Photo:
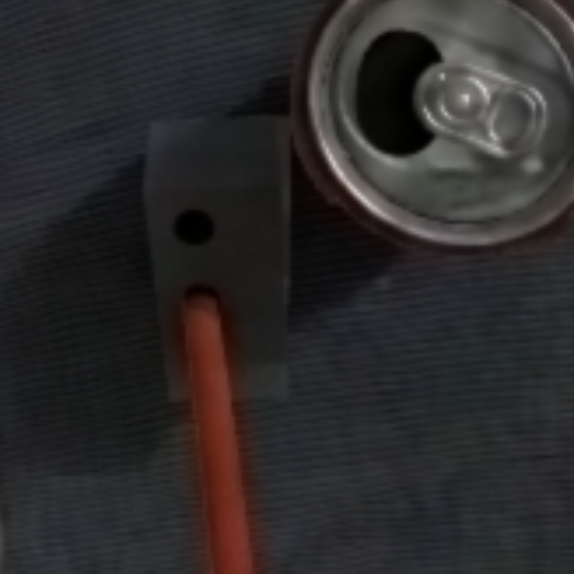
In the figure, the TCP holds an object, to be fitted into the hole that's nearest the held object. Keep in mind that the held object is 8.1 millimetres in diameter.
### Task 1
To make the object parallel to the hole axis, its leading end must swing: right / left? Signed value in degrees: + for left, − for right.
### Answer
-6
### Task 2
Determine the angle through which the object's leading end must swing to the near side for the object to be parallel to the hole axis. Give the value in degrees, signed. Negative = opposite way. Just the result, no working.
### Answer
-9
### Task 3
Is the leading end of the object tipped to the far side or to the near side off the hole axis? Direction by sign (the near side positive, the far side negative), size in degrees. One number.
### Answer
9
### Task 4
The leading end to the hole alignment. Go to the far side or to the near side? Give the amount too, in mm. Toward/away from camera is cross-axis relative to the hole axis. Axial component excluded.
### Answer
4.4 mm to the far side
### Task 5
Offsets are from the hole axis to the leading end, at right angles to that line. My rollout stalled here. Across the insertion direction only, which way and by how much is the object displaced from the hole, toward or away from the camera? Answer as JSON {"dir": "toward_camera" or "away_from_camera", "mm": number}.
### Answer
{"dir": "toward_camera", "mm": 4.4}
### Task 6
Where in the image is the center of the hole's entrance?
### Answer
[200, 301]
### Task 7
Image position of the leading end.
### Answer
[199, 304]
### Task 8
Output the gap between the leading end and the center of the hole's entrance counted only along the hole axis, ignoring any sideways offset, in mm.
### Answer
7.9
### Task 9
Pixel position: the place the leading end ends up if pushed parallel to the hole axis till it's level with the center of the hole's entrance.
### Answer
[199, 286]
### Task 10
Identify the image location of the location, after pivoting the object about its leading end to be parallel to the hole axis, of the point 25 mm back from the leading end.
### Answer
[198, 366]
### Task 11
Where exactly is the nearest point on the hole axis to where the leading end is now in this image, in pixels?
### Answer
[200, 318]
